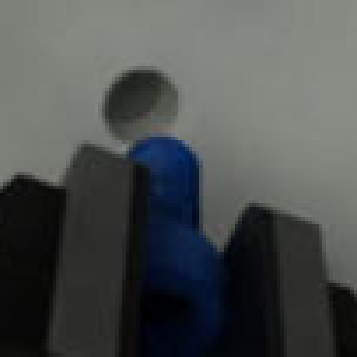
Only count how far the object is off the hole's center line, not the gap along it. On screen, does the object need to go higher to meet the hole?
Yes
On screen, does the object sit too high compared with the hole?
No
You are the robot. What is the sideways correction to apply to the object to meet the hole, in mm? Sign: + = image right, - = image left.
+1.5 mm
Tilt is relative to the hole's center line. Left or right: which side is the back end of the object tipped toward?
Left
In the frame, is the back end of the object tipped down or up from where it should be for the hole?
down
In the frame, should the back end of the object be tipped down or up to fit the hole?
up
